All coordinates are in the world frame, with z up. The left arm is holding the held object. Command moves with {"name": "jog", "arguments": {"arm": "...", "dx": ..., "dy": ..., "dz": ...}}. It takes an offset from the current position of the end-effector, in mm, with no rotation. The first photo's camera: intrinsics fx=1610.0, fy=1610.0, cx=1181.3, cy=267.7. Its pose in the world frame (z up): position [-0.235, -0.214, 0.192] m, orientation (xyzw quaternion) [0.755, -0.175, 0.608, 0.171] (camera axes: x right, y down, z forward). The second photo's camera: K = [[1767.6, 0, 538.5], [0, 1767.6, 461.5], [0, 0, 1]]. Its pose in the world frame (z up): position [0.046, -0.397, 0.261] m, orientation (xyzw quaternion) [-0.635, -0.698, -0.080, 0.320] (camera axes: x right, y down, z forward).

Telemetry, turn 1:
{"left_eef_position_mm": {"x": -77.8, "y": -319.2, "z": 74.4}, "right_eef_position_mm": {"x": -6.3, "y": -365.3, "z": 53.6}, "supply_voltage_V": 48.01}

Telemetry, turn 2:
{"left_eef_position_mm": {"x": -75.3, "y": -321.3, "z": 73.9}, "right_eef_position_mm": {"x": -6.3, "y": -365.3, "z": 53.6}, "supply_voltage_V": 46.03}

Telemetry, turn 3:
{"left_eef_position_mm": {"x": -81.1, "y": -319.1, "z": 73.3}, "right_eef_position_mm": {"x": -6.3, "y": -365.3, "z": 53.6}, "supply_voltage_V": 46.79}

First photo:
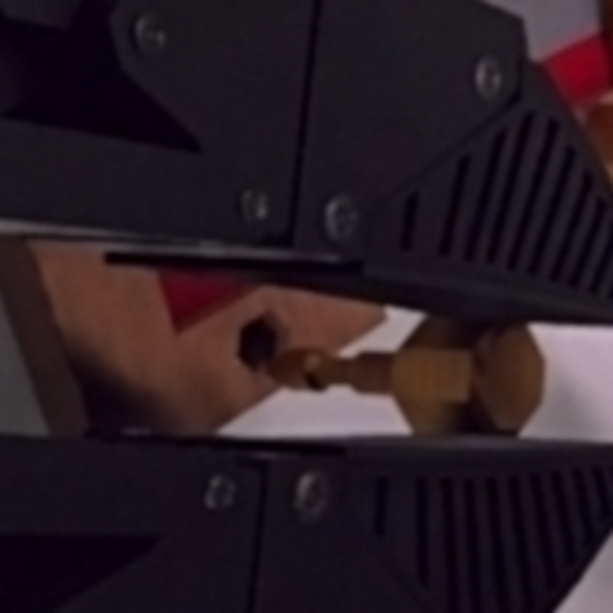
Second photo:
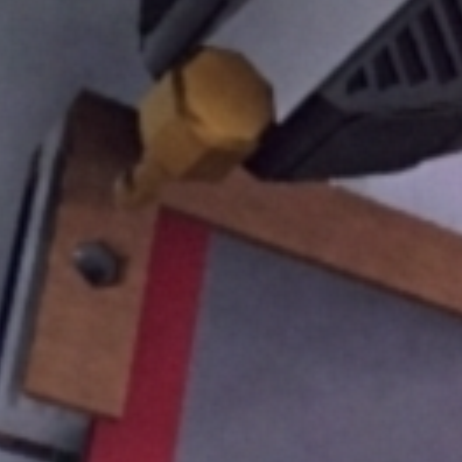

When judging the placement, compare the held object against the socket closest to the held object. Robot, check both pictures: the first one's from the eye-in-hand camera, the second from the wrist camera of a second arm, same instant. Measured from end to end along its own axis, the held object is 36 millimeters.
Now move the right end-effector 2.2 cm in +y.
{"name": "jog", "arguments": {"arm": "right", "dx": 0.0, "dy": 22.0, "dz": 0.0}}
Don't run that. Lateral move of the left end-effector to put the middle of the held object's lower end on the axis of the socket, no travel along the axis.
{"name": "jog", "arguments": {"arm": "left", "dx": 6.5, "dy": -0.7, "dz": 0.0}}
